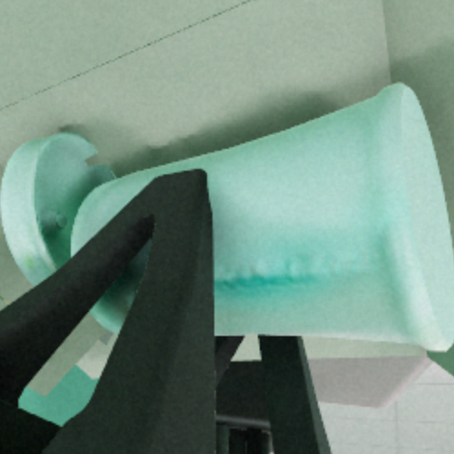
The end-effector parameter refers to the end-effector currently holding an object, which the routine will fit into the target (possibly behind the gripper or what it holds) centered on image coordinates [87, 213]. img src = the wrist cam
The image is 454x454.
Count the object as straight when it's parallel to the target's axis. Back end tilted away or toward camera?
toward
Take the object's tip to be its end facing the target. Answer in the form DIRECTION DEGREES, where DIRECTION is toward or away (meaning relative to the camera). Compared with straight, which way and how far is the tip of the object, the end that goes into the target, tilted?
away 12
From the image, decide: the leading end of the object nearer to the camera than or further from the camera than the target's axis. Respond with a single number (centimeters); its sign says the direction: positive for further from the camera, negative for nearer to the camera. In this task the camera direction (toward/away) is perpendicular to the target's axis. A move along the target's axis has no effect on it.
+0.26
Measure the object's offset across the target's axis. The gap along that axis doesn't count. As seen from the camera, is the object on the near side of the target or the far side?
far
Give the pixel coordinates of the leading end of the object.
(129,257)
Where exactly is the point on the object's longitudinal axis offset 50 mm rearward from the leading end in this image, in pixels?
(293,233)
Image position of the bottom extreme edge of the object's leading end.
(143,332)
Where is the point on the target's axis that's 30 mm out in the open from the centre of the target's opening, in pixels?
(177,192)
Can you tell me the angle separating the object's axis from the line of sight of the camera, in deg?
49 degrees
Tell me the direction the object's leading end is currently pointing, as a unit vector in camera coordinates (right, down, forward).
[-0.73, 0.13, 0.67]
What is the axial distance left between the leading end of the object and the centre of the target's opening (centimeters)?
0.98 cm
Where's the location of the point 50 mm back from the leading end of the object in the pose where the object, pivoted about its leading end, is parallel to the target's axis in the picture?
(304,228)
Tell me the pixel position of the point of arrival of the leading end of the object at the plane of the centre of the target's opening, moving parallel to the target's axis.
(102,261)
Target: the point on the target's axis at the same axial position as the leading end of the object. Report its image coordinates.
(114,206)
